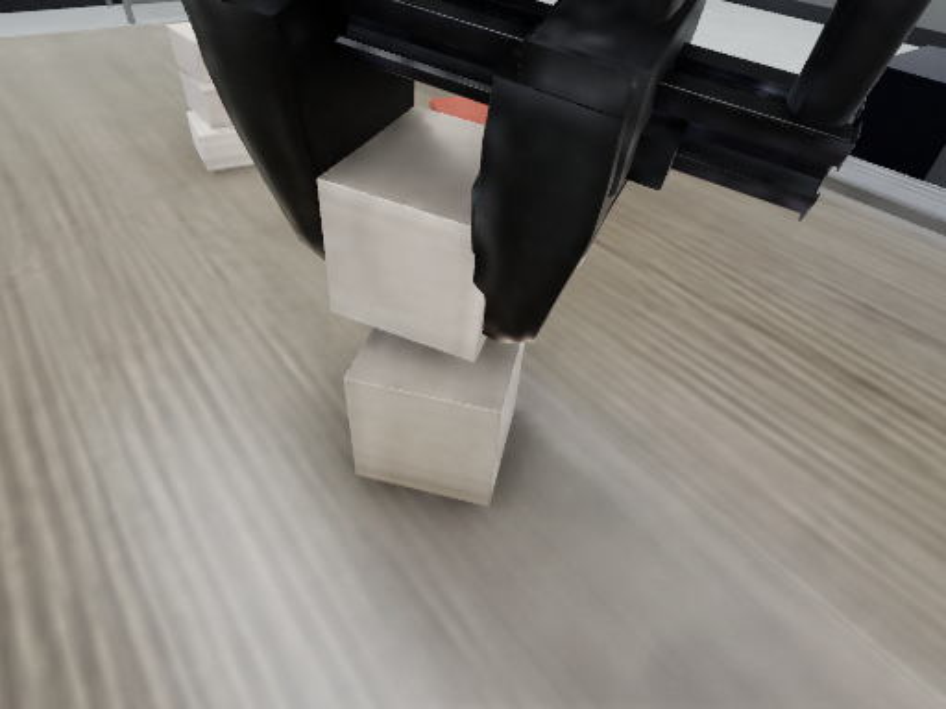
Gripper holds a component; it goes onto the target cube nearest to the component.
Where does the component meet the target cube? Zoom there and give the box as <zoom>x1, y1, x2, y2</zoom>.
<zoom>130, 20, 570, 460</zoom>
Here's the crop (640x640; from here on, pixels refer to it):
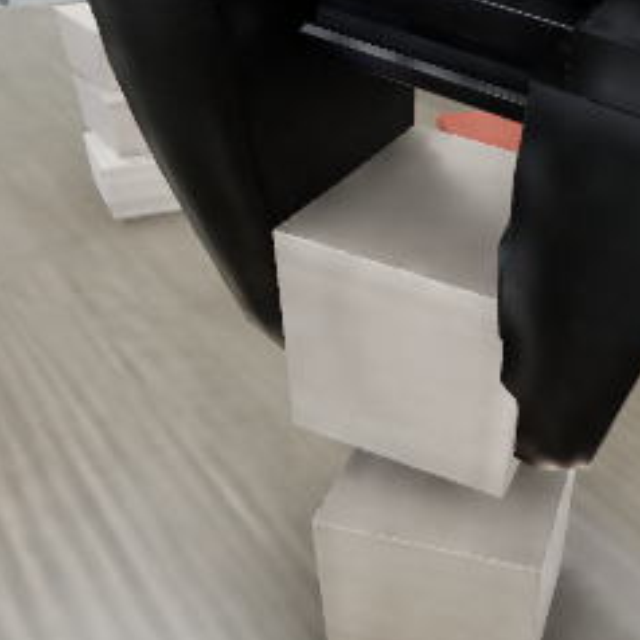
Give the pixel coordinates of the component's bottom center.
(439, 392)
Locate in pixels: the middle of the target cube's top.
(456, 469)
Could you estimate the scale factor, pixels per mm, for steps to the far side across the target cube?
5.0
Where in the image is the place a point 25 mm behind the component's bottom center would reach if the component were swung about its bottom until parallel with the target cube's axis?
(441, 214)
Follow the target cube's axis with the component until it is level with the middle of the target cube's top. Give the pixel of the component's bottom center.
(439, 420)
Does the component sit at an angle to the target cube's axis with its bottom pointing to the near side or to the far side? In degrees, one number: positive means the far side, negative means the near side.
7
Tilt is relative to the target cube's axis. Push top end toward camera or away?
away
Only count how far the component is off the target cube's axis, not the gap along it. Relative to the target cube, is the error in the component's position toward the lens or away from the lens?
Away from the lens
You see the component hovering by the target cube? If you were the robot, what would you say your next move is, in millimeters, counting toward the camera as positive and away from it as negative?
+10.3 mm
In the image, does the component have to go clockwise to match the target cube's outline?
No.
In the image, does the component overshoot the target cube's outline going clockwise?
Yes.
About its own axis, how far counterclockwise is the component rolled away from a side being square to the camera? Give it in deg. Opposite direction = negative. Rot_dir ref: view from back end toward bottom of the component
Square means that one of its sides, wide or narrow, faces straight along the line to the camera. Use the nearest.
-20
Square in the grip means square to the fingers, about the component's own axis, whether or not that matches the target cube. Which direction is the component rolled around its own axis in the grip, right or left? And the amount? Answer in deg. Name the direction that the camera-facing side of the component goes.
Right, 6 degrees
